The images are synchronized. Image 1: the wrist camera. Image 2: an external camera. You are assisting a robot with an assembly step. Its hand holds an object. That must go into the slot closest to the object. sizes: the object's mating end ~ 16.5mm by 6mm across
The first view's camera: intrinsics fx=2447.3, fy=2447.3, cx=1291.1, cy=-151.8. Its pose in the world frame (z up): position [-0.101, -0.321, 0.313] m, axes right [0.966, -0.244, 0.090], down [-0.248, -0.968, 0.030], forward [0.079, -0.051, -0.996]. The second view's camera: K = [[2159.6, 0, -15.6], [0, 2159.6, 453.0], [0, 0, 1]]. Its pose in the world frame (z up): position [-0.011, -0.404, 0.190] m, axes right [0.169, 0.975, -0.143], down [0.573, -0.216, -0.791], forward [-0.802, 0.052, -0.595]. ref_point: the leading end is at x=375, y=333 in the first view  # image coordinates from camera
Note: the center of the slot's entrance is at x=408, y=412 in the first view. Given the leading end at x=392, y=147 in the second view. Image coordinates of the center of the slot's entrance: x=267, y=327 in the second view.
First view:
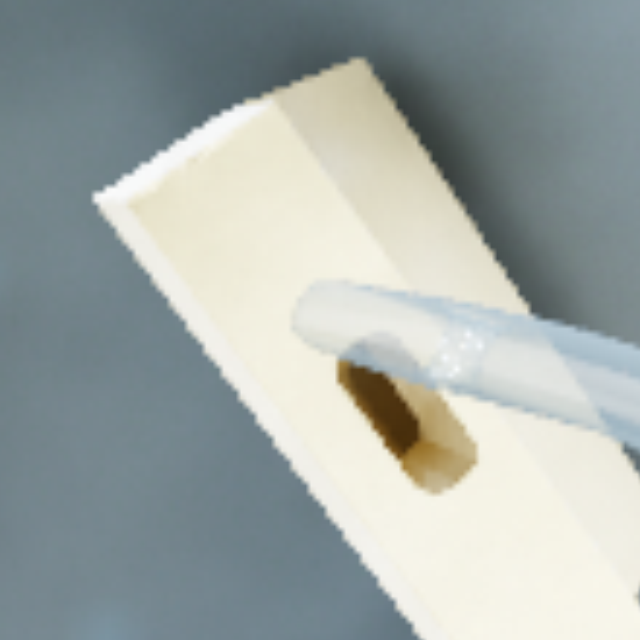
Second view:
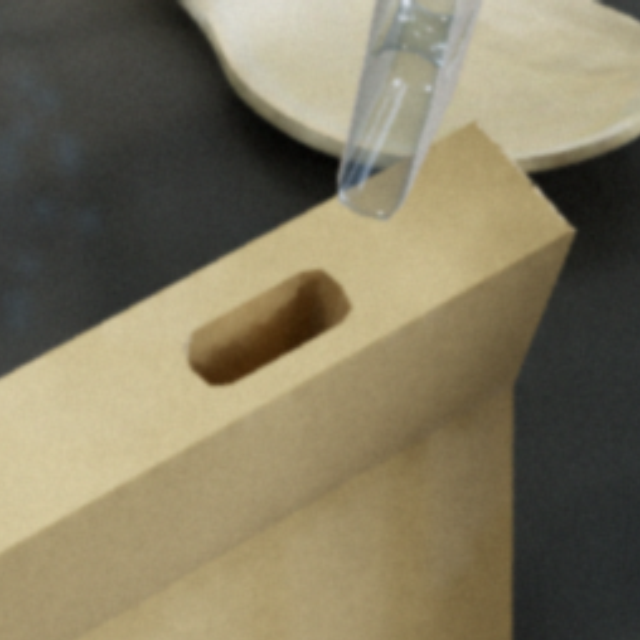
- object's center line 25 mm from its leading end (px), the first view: x=480, y=355
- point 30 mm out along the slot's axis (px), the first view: x=477, y=441
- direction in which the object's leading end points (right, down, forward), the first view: [-0.62, 0.08, 0.78]
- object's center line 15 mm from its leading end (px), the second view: x=415, y=61
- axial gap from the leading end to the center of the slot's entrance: 0.0202 m
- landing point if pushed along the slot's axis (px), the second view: x=361, y=270
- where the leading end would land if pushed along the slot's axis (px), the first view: x=335, y=321
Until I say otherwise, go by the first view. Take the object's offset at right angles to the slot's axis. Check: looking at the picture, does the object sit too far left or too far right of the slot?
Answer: Too far left
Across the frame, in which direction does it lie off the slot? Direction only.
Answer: left
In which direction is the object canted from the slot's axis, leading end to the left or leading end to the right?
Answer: left
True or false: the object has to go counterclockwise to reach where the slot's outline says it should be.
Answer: False.
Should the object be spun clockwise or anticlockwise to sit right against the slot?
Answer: clockwise
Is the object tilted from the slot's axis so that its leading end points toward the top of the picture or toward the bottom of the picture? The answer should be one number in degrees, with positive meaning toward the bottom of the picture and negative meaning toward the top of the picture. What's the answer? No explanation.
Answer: -1.3
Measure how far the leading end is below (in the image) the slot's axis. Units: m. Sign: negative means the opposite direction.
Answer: -0.0088
